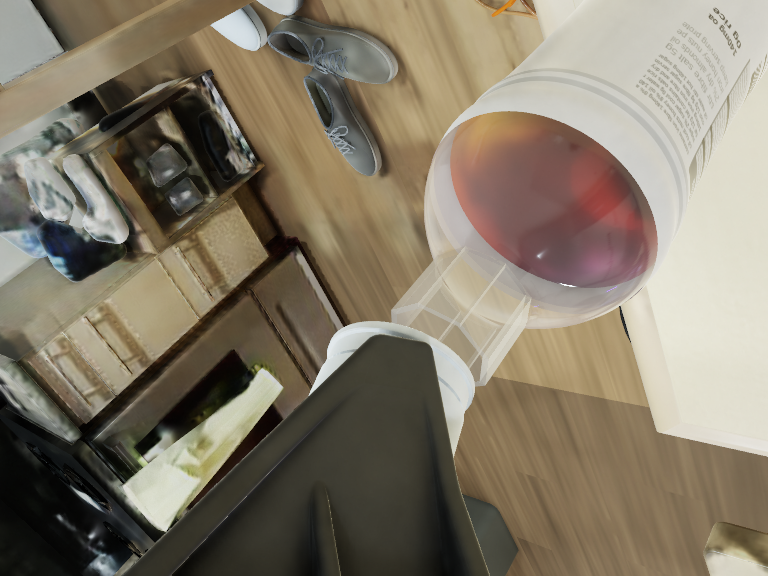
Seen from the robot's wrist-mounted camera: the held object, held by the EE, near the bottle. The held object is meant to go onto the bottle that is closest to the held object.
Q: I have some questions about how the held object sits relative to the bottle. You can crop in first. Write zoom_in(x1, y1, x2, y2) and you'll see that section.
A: zoom_in(300, 210, 530, 440)
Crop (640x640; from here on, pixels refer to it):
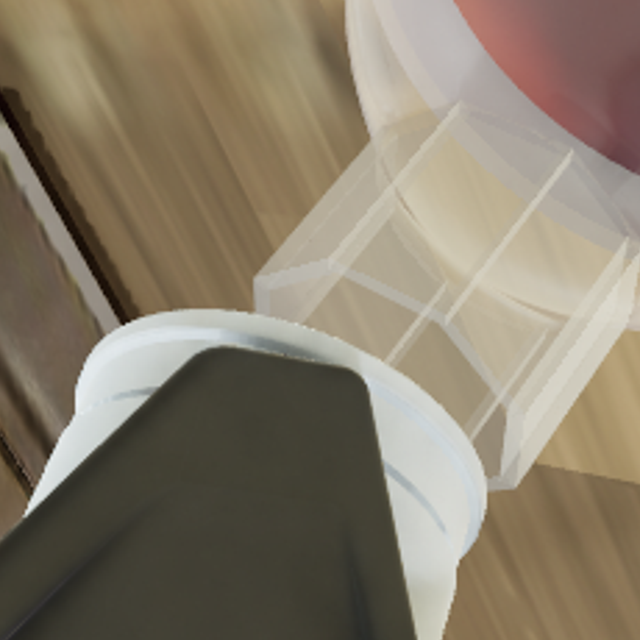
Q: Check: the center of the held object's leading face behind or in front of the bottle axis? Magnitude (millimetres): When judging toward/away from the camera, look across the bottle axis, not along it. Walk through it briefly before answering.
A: Leading end at (281, 445), bottle at (381, 382)
Gap along the axis ≈ 10.3 mm
Pushed straight on, it lands at (354, 354)
Its miss has a component of 5.5 px toward the viewer
Scale that way ≈ 6.6 px/mm
Offset = 5.5 / 6.6 = 0.8 mm
=> In front, 0.8 mm
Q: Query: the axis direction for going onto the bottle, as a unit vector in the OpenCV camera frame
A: [0.57, -0.63, 0.53]
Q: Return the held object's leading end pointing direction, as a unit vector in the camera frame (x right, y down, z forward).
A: [0.32, -0.73, 0.61]
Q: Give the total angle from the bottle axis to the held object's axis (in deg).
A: 16°
